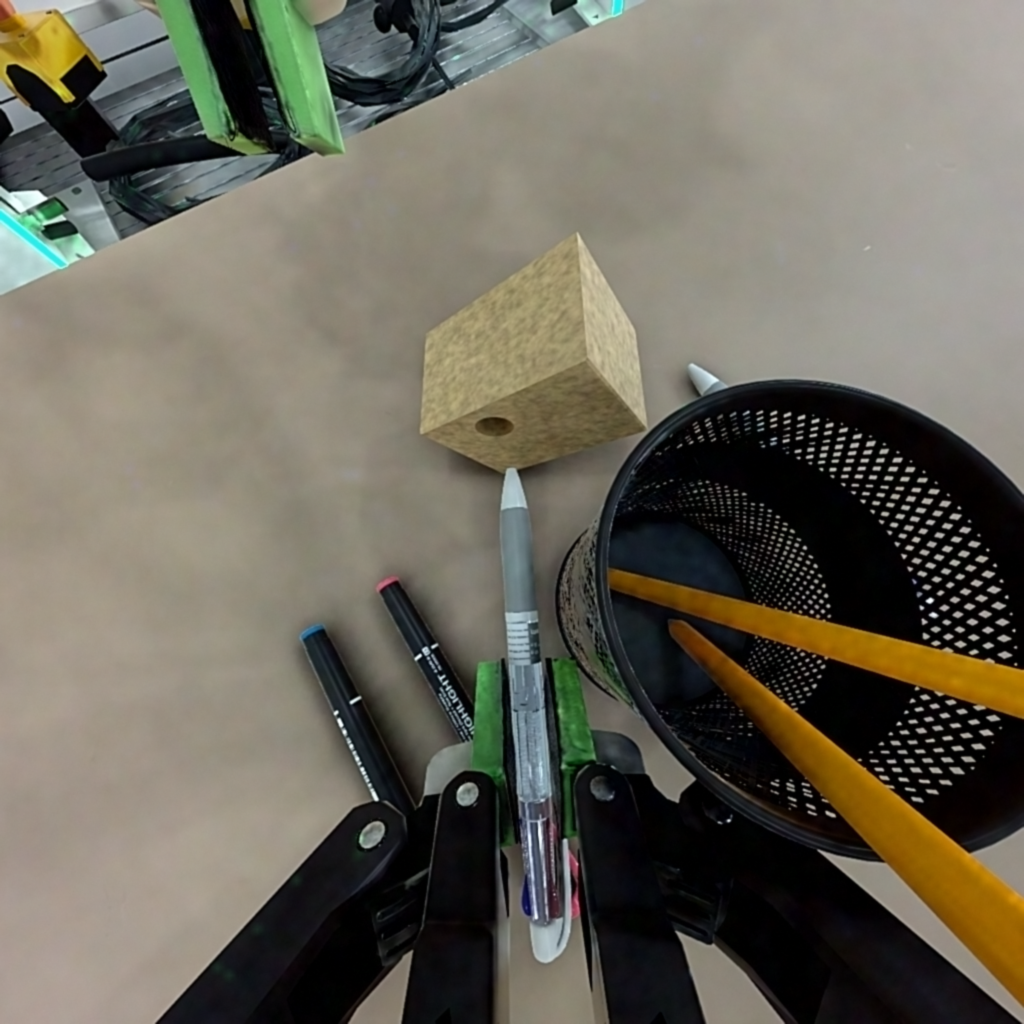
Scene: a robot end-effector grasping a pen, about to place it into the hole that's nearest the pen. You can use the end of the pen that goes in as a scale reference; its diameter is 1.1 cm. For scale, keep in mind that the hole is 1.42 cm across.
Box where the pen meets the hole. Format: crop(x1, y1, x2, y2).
crop(380, 380, 620, 620)
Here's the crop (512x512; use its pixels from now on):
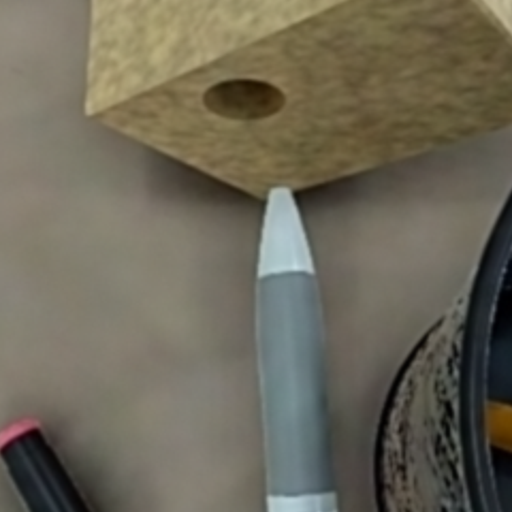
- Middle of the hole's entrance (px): (244, 100)
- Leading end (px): (280, 189)
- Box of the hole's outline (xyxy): [202, 78, 285, 120]
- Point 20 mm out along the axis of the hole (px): (244, 210)
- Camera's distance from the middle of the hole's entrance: 13.9 cm
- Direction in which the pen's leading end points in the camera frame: [-0.06, -0.97, 0.22]
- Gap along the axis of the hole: 14 mm
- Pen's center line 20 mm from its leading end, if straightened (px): (281, 303)
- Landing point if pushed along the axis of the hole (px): (279, 114)

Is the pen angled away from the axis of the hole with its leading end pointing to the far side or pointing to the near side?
Near side

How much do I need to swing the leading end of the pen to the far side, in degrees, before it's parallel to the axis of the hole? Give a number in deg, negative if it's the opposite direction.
3.5

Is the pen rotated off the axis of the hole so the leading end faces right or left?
Left

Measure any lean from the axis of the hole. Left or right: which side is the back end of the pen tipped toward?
Right

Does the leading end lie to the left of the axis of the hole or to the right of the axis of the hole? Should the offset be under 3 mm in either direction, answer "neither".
Right

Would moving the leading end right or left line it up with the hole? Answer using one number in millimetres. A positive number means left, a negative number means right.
6

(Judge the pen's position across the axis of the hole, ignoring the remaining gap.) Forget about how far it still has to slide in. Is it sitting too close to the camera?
No
